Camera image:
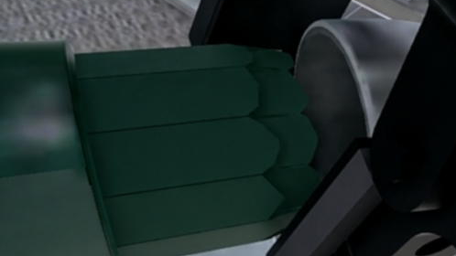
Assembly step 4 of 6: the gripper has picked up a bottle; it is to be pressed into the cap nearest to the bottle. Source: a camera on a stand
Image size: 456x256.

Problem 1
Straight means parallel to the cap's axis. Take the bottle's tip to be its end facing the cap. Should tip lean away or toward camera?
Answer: away
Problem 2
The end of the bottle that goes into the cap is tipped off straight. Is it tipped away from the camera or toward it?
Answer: toward
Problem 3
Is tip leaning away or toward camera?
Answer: toward
